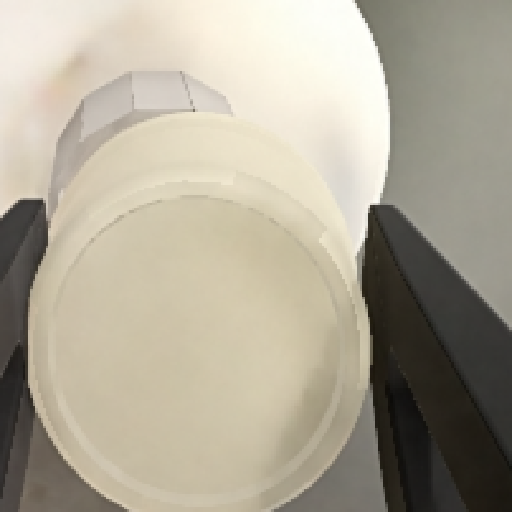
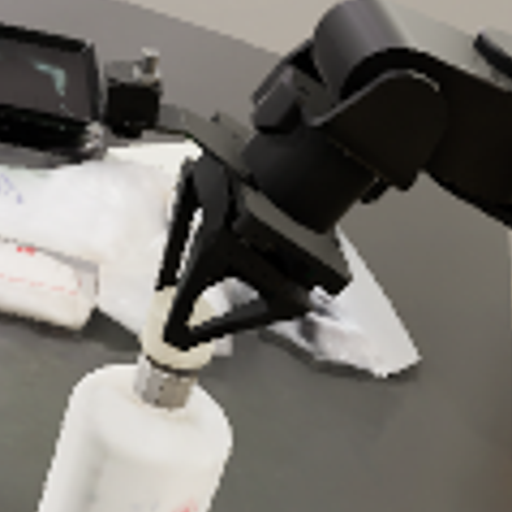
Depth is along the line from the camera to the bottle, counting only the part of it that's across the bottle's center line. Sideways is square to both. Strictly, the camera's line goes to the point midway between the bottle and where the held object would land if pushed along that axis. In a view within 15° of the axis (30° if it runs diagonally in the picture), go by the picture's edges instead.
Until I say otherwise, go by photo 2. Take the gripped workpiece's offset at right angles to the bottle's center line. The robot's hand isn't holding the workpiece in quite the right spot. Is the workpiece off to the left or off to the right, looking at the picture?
It's off to the right.
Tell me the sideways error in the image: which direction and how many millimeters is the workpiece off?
Right, 1 mm
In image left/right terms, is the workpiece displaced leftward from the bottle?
No
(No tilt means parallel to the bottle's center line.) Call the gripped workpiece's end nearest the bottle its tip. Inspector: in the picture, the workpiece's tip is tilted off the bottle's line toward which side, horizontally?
Right
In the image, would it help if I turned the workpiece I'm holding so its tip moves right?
No
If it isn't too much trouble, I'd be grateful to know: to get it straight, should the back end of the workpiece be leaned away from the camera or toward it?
Away
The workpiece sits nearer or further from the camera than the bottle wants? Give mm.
Further, 5 mm.
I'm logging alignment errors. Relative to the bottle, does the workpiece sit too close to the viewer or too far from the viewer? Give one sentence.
It sits too far from the viewer.
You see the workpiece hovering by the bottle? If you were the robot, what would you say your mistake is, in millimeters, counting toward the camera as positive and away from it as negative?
-5 mm
